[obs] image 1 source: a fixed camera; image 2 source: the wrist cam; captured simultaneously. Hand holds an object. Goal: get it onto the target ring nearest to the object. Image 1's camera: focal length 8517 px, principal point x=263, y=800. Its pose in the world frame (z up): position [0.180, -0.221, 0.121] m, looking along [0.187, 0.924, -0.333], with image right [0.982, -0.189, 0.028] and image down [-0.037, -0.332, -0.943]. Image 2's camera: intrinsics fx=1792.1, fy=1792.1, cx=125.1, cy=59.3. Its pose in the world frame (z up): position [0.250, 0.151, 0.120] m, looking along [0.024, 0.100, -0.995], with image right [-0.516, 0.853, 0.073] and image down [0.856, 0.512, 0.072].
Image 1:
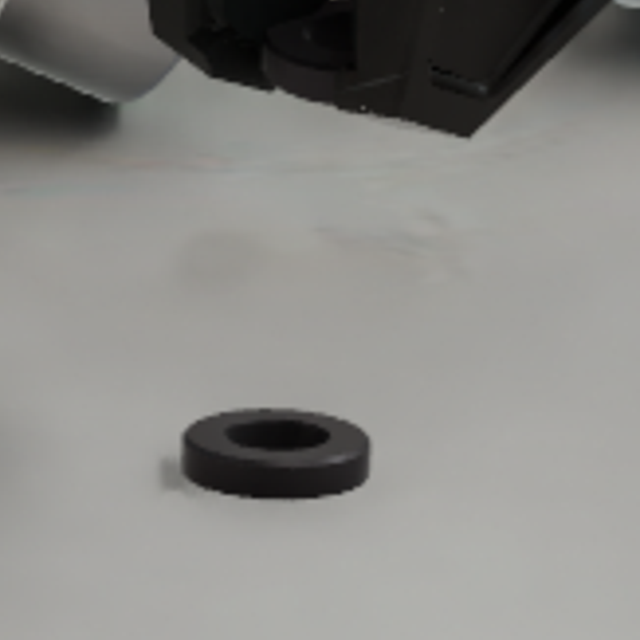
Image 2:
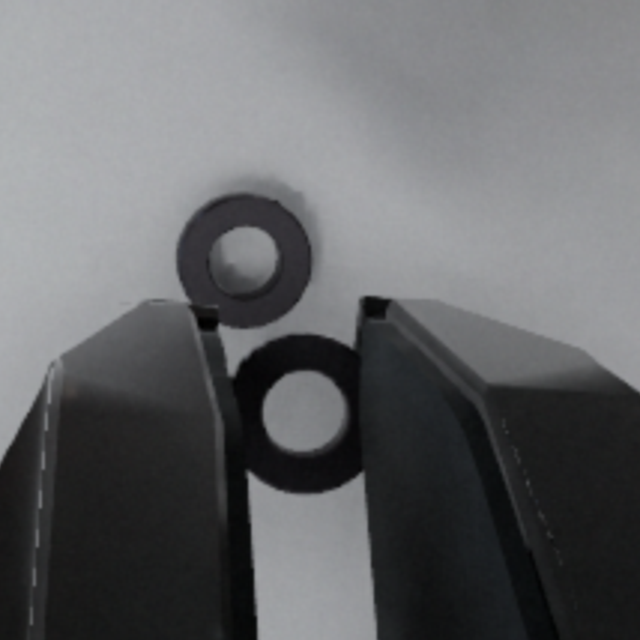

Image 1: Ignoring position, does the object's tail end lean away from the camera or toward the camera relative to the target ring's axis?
Toward
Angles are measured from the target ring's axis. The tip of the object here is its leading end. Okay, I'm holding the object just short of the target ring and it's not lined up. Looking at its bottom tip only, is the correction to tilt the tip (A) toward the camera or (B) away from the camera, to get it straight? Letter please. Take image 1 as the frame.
A
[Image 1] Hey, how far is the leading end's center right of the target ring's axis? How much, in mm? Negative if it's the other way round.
3.5
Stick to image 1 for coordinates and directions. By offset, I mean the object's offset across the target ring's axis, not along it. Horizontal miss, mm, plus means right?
3.5 mm
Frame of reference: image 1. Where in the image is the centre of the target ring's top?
x=276, y=434
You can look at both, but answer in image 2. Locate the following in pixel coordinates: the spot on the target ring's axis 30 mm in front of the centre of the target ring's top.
x=325, y=367
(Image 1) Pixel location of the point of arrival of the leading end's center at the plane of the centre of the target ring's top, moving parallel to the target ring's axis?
x=346, y=410
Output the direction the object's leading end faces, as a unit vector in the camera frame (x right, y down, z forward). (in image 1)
[0.01, 0.88, 0.47]
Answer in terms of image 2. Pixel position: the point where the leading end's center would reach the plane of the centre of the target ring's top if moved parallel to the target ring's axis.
x=259, y=342
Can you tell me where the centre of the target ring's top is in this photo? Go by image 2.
x=246, y=262
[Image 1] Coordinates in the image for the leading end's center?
x=357, y=71
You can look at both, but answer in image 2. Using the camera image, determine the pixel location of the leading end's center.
x=302, y=409
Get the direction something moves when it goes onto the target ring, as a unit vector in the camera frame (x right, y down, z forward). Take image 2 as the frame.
[-0.07, -0.07, 0.99]
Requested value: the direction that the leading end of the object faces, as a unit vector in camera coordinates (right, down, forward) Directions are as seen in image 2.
[0.01, 0.05, 1.00]
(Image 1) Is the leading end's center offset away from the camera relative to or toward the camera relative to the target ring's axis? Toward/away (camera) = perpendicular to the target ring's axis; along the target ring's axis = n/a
Away
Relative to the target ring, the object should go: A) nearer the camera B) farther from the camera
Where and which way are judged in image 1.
A
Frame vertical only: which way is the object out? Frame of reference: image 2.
Toward the bottom
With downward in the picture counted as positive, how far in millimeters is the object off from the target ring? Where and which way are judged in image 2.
+5.6 mm
